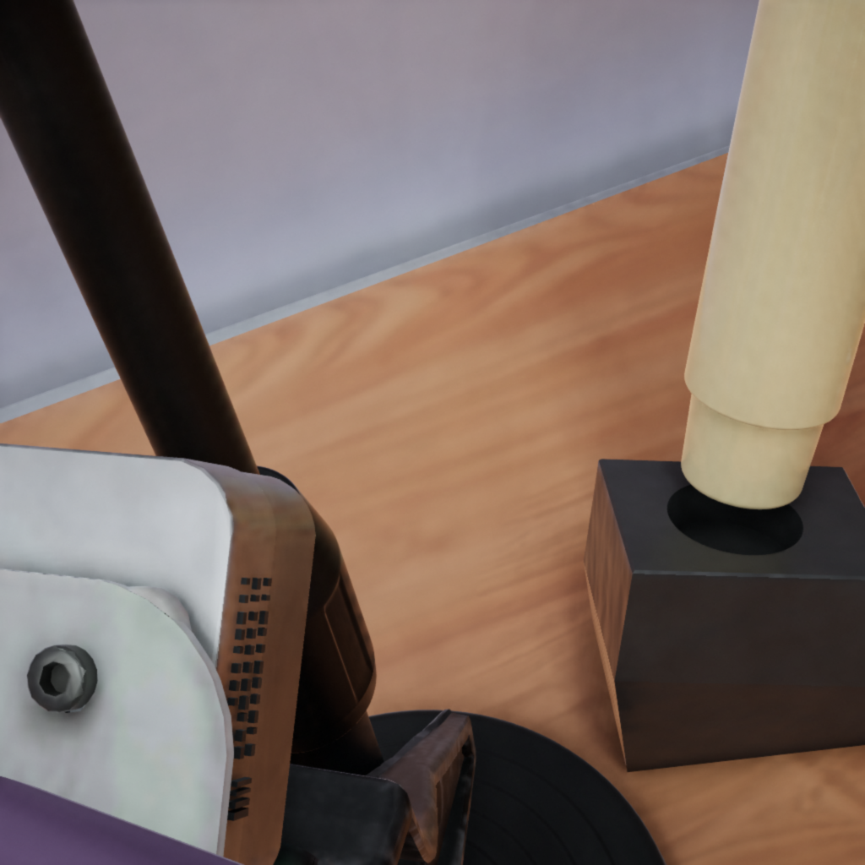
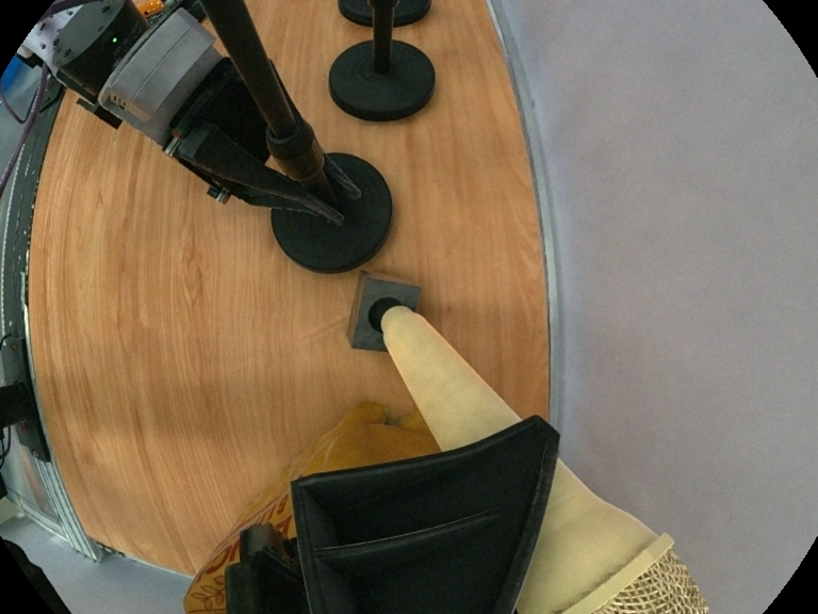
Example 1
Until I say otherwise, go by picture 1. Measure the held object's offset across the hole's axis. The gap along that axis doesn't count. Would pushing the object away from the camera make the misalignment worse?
Yes

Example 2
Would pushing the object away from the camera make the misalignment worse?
Yes

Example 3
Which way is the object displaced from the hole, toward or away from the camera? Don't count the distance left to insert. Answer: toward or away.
away

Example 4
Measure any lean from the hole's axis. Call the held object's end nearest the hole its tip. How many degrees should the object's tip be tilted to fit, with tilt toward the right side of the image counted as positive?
2°

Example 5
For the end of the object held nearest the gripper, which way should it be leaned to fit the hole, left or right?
left

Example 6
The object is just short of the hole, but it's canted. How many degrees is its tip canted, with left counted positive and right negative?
+2°
